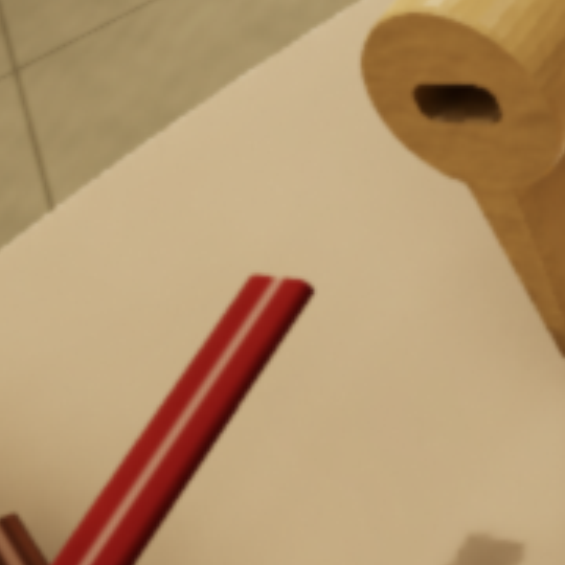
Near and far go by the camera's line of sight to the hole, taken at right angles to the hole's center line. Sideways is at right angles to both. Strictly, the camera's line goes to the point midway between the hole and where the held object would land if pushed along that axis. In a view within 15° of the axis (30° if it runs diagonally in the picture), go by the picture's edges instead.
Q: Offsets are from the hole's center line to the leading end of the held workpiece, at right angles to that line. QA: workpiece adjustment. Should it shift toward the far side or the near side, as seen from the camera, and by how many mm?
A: Far side, 0.9 mm
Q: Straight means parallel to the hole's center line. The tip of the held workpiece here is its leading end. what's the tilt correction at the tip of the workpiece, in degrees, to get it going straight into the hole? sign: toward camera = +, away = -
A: -4°
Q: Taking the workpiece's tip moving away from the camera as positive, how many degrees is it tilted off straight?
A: -4°
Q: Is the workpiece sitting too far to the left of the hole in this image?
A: Yes
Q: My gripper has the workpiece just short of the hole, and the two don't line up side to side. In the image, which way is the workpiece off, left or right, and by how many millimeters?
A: Left, 1.7 mm
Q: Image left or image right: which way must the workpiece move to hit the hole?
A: Image right
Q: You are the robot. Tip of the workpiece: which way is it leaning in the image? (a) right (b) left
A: b
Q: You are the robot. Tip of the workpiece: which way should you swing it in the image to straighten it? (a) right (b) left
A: a
